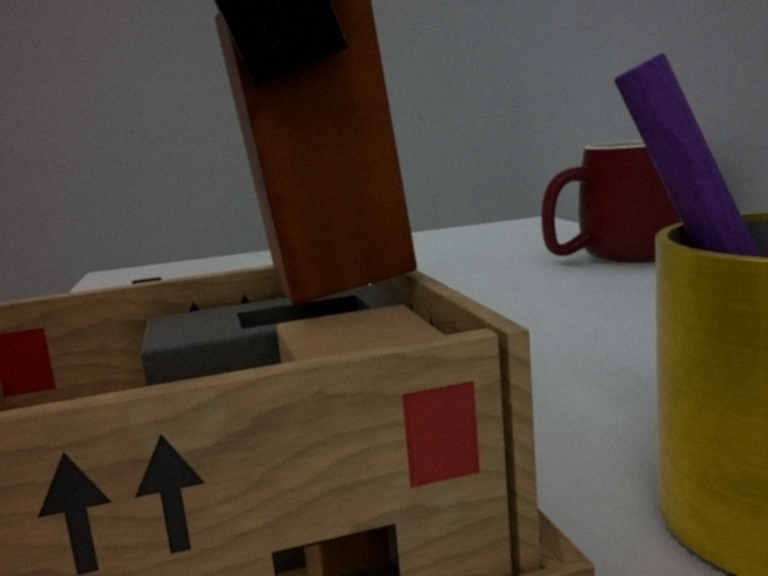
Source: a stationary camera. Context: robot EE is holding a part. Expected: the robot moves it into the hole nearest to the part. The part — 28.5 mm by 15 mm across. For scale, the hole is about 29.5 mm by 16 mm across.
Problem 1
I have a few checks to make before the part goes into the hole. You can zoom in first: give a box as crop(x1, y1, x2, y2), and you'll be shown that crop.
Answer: crop(140, 20, 570, 450)
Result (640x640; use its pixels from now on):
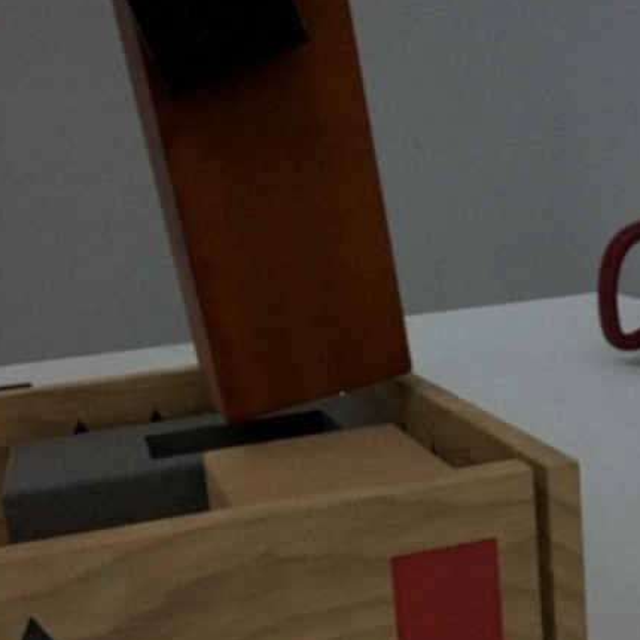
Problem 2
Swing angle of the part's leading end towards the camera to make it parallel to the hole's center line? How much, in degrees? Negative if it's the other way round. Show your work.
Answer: If it were straight, the part would be seen about 78° from end-on
It's seen about 73° from end-on
Its upper end leans 78 - 73 = 5° nearer to the camera, so its leading end points further from the camera
Answer: 5
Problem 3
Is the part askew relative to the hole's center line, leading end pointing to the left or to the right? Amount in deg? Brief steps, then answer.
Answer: Leading end at (309, 387)
30 mm back along its center line: (267, 186)
If it were straight, that would be at (287, 182)
The difference has a component of 20.8 px to the left
At about 7.1 px/mm, that's 20.8 / 7.1 = 2.9 mm
Its upper end leans asin(2.9 / 30) = 6° that way, so its leading end points to the right
Answer: Right, 6°
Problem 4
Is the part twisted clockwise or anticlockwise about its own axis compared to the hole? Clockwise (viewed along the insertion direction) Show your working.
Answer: Across its leading end, its midline runs from (217, 414) to (396, 362)
Matched to the hole, that would run from (215, 412) to (399, 364)
So it's rolled about 4° anticlockwise
Answer: Anticlockwise
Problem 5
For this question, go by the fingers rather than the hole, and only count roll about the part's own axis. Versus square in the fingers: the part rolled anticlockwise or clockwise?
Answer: Anticlockwise
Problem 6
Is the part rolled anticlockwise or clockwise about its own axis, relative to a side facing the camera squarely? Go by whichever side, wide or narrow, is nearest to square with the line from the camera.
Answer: Anticlockwise
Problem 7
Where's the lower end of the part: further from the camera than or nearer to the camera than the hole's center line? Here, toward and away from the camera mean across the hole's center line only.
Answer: Nearer
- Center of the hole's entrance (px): (241, 432)
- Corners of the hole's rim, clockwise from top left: (143, 435), (320, 409), (344, 429), (151, 460)
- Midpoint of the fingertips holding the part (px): (233, 75)
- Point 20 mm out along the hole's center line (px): (226, 307)
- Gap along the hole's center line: 7.9 mm
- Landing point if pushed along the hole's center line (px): (314, 438)
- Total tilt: 8°
